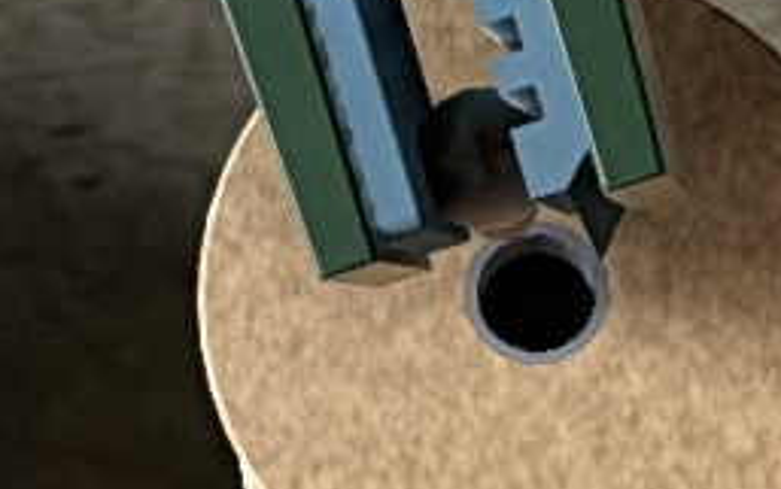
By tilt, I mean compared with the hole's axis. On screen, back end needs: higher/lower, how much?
Lower, 4°

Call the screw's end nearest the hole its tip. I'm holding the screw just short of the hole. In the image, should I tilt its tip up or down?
Up

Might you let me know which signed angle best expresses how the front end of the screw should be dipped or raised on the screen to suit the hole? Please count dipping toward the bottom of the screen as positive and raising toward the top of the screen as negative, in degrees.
-4°

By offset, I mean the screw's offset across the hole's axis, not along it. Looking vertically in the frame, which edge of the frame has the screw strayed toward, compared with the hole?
The top edge

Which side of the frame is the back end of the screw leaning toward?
Left

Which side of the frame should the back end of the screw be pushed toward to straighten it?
Right

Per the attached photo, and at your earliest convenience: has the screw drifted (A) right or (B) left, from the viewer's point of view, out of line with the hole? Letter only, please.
B
